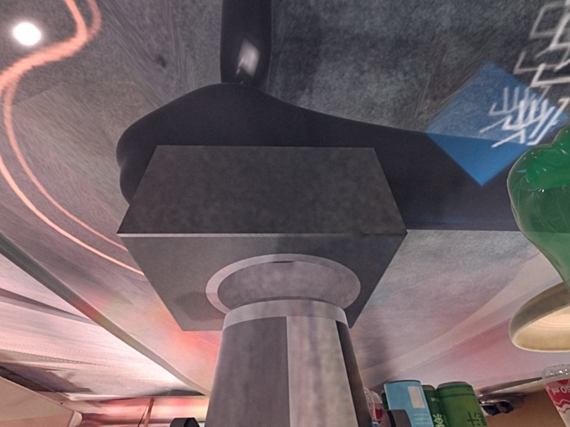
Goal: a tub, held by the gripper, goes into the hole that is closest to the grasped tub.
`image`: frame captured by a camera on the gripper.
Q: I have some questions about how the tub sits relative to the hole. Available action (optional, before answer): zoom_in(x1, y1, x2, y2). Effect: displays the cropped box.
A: zoom_in(190, 187, 430, 427)
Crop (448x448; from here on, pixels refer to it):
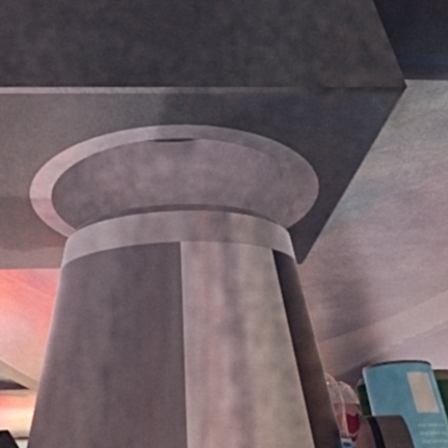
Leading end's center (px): (177, 238)
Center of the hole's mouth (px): (175, 203)
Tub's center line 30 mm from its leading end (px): (182, 388)
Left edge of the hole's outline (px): (53, 207)
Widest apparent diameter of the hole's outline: 247 px
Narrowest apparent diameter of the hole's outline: 110 px
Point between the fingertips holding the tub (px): (185, 436)
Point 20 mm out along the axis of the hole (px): (177, 288)
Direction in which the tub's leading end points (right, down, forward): [-0.03, -0.82, 0.57]
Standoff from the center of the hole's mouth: 8.4 mm
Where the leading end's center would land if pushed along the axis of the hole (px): (176, 204)
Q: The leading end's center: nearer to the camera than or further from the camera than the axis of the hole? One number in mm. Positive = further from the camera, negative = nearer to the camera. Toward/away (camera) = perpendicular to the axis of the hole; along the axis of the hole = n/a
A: 0.7
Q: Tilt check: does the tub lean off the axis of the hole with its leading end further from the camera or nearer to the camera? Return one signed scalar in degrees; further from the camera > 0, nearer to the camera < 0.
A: -6.7
